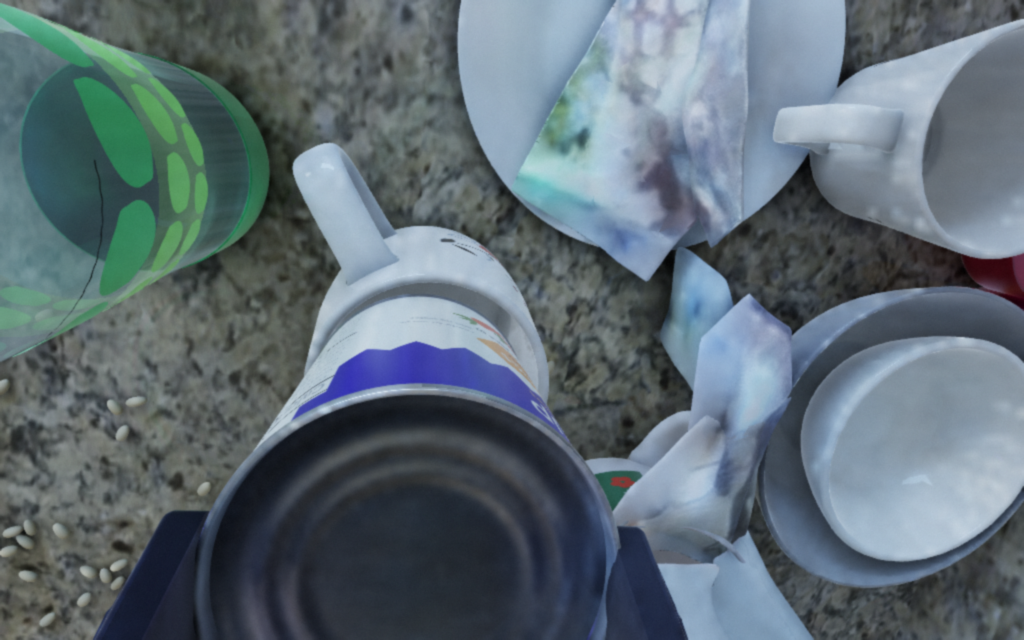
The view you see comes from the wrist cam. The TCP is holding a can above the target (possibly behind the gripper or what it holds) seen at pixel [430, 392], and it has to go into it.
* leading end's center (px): (419, 398)
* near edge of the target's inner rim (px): (424, 281)
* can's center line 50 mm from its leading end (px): (418, 454)
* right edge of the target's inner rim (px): (541, 384)
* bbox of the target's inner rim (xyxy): [312, 282, 541, 490]
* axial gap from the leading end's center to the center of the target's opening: 6 mm
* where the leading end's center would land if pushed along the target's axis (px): (419, 392)
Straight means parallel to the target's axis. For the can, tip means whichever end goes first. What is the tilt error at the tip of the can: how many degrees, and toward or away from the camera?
5.9° away from the camera
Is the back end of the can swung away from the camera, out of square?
No
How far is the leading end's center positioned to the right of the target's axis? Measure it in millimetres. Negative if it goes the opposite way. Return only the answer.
-4
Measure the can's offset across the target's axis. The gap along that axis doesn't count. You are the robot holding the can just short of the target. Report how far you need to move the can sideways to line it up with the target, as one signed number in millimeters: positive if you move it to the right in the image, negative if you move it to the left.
+4 mm
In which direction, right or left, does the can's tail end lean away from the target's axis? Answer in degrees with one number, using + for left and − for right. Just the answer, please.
0.6
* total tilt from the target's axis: 5.9°
